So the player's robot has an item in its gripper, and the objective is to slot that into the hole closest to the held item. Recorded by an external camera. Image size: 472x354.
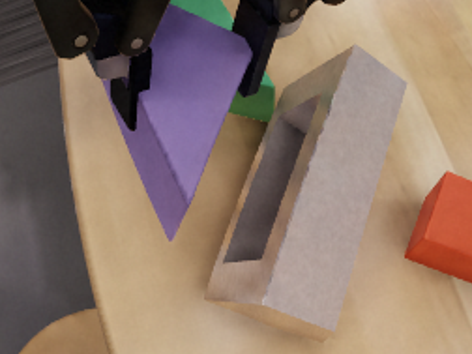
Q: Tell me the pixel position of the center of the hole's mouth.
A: (270, 178)

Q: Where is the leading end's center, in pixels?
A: (213, 140)

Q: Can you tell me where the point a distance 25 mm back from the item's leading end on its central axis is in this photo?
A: (154, 114)

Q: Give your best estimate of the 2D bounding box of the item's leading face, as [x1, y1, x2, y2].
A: [171, 43, 259, 242]

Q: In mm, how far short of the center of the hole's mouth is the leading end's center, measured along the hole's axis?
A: 32.3 mm

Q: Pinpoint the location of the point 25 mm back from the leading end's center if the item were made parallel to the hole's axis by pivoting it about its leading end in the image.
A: (157, 108)

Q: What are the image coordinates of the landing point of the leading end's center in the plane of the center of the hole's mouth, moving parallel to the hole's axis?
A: (281, 177)

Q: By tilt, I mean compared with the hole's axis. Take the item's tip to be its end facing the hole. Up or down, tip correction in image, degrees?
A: Down 5°

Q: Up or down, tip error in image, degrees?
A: Up 5°

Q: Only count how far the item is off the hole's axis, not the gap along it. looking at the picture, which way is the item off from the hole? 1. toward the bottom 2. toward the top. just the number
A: 2

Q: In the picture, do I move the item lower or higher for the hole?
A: Move it lower in the picture.

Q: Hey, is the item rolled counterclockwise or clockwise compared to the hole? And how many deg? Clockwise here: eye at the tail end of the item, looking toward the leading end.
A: 11° counterclockwise

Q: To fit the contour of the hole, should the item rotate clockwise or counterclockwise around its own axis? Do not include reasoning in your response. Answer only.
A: Clockwise

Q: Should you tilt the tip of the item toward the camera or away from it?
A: away

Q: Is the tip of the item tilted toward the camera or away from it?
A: toward

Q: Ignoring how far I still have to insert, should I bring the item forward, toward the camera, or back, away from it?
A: I should bring it back.

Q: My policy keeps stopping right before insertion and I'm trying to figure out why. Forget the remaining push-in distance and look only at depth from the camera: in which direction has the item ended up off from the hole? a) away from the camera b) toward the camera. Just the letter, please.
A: b

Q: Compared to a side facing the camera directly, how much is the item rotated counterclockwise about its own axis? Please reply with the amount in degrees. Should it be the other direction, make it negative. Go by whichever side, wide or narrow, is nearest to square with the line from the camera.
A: 33
